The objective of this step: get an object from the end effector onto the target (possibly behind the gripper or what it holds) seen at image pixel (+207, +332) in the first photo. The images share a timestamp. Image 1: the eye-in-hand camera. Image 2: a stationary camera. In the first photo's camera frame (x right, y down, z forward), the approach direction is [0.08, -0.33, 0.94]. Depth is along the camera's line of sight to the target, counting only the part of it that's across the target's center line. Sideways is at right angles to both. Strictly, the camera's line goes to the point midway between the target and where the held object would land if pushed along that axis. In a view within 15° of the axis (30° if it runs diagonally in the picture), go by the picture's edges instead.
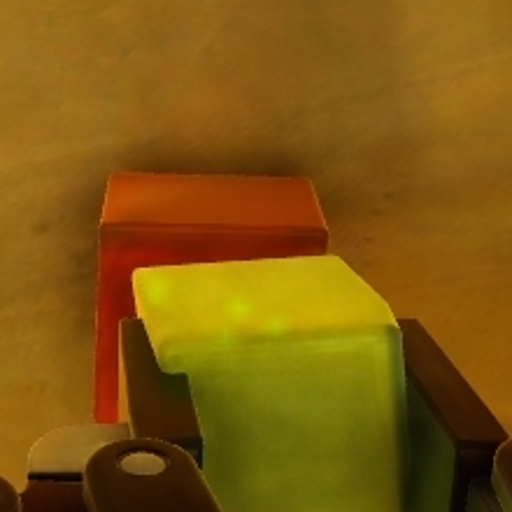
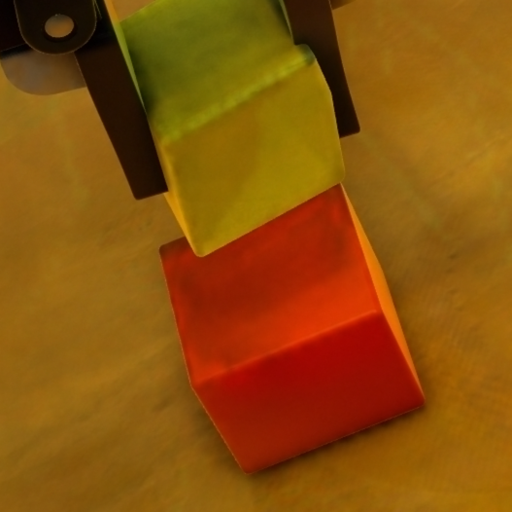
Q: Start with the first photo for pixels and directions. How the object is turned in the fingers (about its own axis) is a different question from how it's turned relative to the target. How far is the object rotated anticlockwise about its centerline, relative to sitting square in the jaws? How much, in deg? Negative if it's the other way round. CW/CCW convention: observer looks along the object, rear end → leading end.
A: 9.0

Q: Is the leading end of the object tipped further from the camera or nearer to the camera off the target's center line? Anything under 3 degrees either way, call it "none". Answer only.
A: none

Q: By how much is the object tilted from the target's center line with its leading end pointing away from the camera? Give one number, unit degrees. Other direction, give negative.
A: 1.0

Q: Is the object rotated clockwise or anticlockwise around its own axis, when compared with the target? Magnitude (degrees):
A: anticlockwise, 8.9 degrees

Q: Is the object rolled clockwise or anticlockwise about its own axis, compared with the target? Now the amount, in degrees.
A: anticlockwise, 8.9 degrees

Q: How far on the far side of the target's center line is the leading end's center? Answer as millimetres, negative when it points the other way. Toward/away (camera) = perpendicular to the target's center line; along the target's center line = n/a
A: -5

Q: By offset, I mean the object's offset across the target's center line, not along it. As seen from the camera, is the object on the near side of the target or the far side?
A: near

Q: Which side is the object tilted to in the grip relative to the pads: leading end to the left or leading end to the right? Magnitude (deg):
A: right, 5.6 degrees
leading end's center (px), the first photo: (246, 364)
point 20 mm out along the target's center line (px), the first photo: (212, 388)
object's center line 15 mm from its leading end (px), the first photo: (254, 412)
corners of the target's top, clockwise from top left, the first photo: (95, 222), (331, 229), (313, 436), (92, 427)
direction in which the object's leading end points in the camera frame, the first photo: [0.08, -0.31, 0.95]
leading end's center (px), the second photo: (241, 164)
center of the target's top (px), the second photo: (265, 276)
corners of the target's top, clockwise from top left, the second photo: (152, 245), (337, 171), (386, 310), (190, 388)
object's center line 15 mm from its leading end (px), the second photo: (213, 105)
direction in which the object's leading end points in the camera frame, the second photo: [0.27, 0.63, 0.73]
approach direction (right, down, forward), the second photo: [0.26, 0.61, 0.74]
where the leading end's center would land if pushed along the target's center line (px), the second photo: (281, 247)
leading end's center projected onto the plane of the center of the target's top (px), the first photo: (236, 302)
